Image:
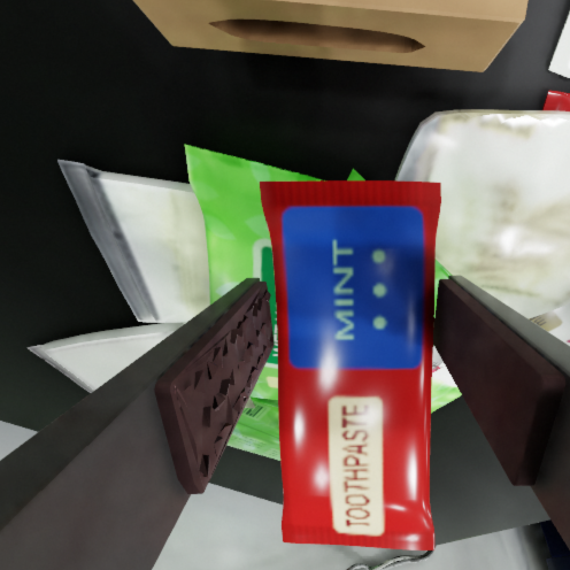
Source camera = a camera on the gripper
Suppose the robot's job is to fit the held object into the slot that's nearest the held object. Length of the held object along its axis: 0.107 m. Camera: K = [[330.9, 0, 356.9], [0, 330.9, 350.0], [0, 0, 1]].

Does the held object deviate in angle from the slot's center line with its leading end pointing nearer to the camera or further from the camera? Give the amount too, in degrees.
11 degrees further
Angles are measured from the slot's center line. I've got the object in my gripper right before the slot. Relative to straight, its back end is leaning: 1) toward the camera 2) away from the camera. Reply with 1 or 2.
1
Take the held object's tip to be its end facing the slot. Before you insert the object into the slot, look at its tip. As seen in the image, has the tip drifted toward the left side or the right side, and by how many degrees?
The left side, 4 degrees
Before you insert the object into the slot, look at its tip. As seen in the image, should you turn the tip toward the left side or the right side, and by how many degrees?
The right side, 4 degrees
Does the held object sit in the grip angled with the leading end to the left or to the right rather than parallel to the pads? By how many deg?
1 degree left
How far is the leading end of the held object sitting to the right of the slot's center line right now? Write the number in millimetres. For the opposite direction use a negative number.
+9.0
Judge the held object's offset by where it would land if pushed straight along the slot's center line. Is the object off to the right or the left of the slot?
It's off to the right.
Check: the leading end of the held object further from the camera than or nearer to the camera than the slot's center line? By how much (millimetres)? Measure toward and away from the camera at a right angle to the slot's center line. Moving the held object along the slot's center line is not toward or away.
1.0 mm nearer
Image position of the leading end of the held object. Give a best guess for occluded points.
(351, 180)
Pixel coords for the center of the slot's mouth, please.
(319, 36)
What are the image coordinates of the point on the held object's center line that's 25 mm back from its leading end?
(354, 277)
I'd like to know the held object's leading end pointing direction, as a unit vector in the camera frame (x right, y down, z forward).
[-0.03, -0.99, -0.11]
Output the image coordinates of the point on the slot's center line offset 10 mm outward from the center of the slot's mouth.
(318, 86)
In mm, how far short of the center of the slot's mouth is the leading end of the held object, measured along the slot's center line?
30.6 mm
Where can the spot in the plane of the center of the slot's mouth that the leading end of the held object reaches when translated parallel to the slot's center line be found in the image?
(357, 37)
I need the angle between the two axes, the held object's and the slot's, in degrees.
12
